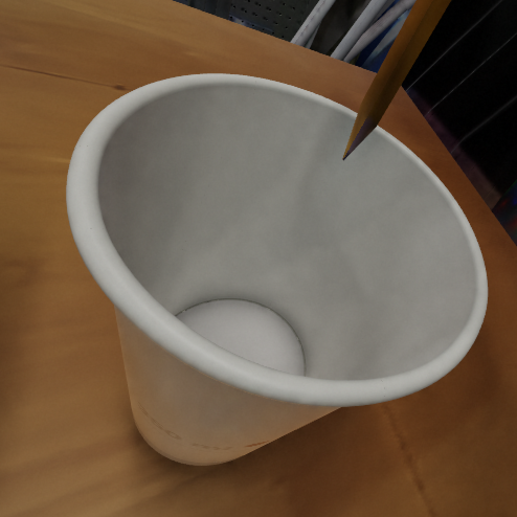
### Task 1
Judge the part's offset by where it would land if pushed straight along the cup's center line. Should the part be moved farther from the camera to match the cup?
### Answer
No

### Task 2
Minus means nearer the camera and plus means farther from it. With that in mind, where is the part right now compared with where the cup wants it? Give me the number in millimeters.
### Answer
+12.5 mm

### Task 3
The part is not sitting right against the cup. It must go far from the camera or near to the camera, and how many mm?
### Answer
Near to the camera, by 12.5 mm.
